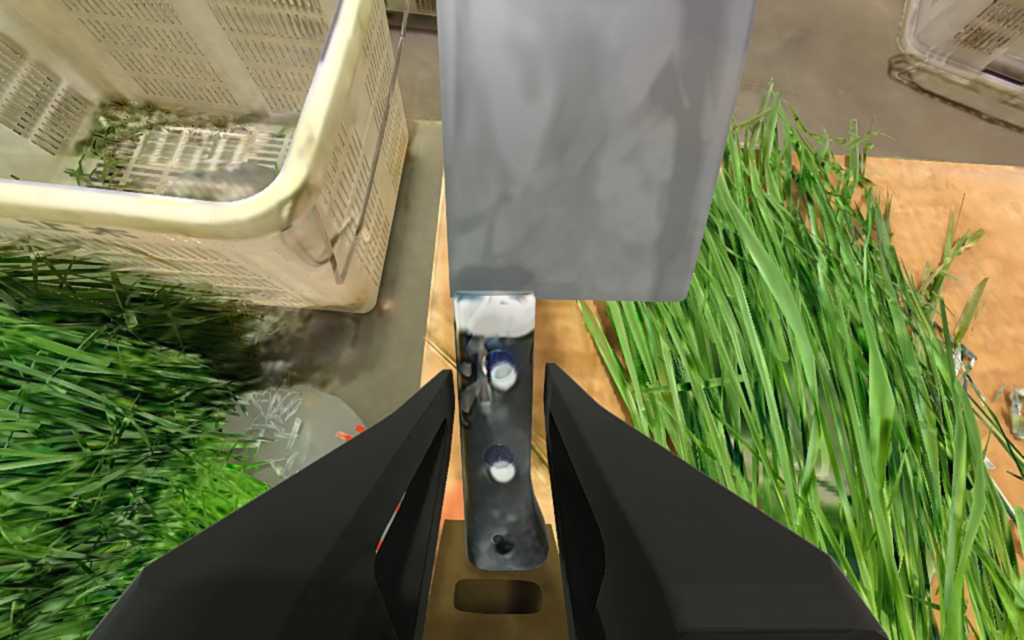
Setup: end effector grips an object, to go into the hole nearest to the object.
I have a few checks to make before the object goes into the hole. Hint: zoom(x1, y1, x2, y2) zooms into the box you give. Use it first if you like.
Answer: zoom(200, 150, 690, 640)
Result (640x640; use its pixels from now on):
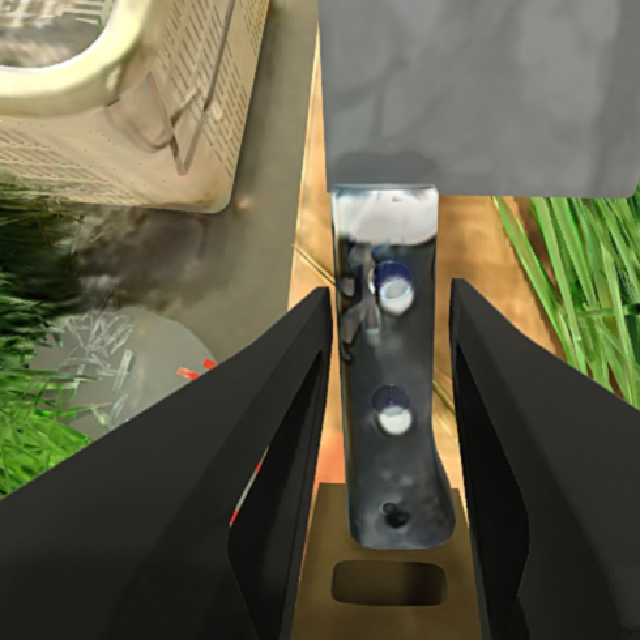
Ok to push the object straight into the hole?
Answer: Not yet. Tilt the object's back end 14° farther from the camera, pivoting on its leading end. Shift the object 2.0 mm closer to the camera. Then slide it straight in.
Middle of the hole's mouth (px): (389, 582)
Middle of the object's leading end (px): (394, 536)
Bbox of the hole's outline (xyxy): [330, 559, 448, 606]
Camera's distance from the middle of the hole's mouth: 16.7 cm
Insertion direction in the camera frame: [-0.09, 0.99, 0.09]
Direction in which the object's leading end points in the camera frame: [-0.10, 0.94, 0.33]
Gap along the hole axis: 12.3 mm
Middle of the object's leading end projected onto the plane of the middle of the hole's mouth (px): (390, 576)
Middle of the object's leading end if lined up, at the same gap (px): (393, 541)
